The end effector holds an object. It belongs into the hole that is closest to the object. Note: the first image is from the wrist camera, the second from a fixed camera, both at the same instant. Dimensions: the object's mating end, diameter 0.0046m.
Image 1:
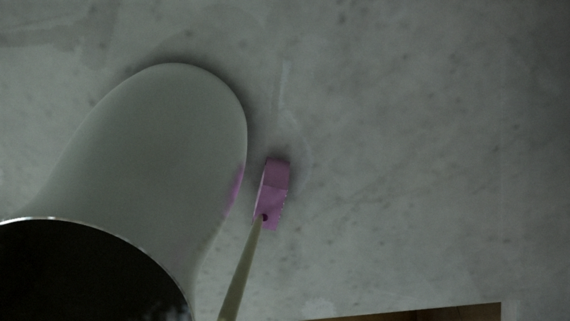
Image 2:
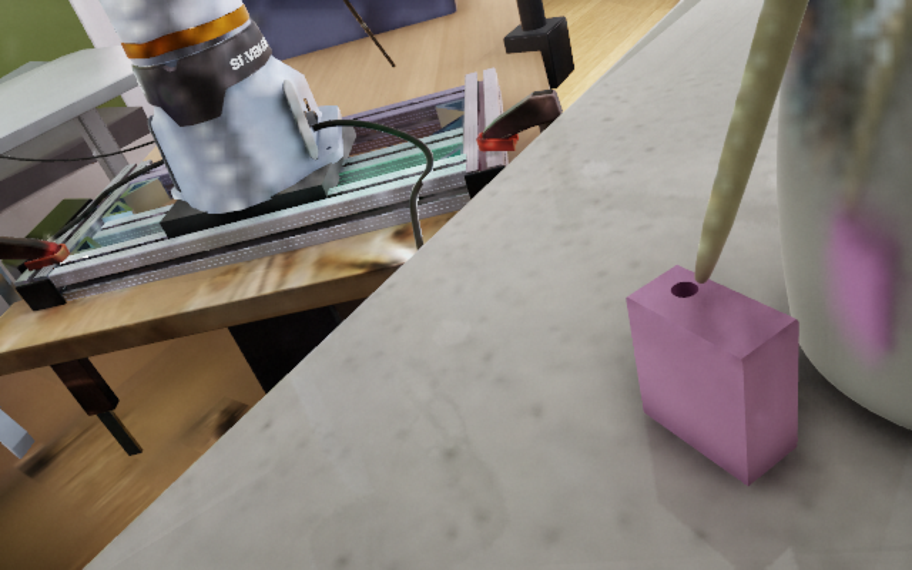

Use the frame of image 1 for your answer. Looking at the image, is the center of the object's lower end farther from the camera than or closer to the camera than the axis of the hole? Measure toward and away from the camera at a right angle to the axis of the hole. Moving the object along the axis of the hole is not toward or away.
closer
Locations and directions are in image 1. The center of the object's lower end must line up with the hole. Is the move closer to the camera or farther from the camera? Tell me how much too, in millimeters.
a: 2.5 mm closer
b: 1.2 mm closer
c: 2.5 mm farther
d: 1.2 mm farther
c
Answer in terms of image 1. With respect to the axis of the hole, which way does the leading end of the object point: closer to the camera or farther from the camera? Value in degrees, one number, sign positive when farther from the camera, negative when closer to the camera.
+17
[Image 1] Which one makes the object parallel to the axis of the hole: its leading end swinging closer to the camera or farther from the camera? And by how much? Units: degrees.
closer, 17 degrees
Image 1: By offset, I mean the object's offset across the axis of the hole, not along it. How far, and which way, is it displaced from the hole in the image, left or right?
1.9 mm left
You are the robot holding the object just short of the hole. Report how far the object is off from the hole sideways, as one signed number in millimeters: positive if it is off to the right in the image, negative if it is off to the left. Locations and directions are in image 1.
-1.9 mm
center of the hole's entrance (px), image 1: (263, 217)
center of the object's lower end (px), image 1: (260, 215)
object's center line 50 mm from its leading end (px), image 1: (250, 245)
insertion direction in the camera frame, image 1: [0.05, -0.46, 0.89]
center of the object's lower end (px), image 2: (700, 281)
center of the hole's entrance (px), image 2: (684, 289)
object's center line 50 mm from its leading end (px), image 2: (772, 44)
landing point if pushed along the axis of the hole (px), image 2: (700, 288)
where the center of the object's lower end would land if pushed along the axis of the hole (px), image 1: (260, 213)
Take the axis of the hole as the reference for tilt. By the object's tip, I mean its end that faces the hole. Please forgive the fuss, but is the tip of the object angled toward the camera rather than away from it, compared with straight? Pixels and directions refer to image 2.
No
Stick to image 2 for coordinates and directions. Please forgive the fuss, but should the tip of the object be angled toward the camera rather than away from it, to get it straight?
Yes
